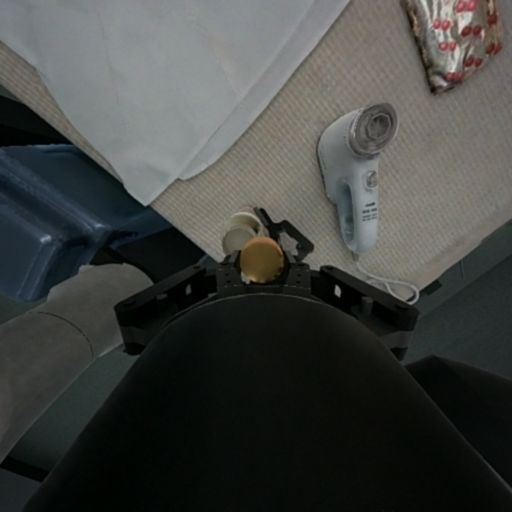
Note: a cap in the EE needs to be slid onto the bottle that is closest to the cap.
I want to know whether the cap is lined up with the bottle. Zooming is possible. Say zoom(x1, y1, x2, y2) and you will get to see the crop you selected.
zoom(200, 190, 350, 340)
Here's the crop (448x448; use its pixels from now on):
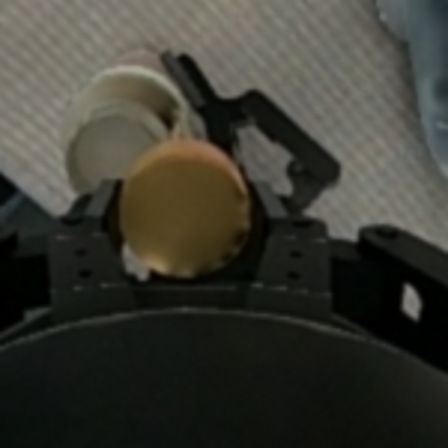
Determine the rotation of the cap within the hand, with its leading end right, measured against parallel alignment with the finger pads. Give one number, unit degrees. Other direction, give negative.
0
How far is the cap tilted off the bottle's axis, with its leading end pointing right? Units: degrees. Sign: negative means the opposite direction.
0
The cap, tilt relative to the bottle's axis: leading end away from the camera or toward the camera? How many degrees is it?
away, 1°
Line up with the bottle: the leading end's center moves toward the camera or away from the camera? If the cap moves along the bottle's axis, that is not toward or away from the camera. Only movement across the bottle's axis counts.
toward
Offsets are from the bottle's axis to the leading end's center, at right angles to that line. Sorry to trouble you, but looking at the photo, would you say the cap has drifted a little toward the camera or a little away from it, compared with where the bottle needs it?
away
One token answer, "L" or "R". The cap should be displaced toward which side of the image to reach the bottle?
L
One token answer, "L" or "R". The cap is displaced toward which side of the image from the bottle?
R
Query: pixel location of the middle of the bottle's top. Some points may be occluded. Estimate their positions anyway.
[115, 165]
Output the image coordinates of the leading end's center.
[184, 198]
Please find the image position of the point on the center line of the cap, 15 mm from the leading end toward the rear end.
[184, 214]
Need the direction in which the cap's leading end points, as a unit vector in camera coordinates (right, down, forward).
[0.02, -0.31, 0.95]
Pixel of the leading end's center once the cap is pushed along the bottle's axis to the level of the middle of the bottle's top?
[183, 192]
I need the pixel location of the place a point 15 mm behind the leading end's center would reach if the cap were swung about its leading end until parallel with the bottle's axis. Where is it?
[184, 214]
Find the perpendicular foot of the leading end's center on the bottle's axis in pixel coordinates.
[113, 171]
